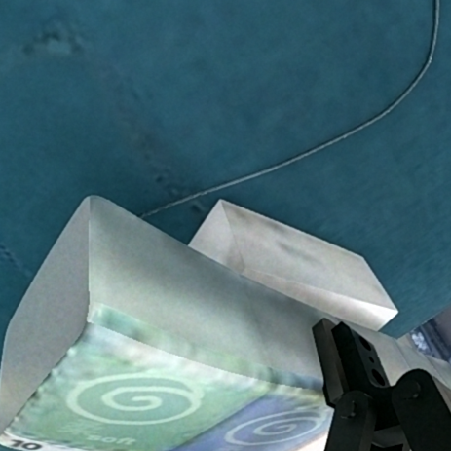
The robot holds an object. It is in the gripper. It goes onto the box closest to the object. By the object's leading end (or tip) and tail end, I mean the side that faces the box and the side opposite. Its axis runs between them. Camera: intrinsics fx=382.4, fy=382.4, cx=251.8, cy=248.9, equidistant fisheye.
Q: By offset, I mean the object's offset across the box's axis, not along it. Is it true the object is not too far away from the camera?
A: Yes

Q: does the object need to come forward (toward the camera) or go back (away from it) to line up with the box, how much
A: back, 13 mm

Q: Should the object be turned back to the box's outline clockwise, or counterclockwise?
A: counterclockwise

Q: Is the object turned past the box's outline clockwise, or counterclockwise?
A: clockwise

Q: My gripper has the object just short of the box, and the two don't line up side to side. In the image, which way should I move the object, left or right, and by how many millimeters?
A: Right, 4 mm

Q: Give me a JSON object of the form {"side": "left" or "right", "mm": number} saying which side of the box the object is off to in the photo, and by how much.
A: {"side": "left", "mm": 4}

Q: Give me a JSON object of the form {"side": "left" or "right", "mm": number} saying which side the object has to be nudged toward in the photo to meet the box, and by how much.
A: {"side": "right", "mm": 4}
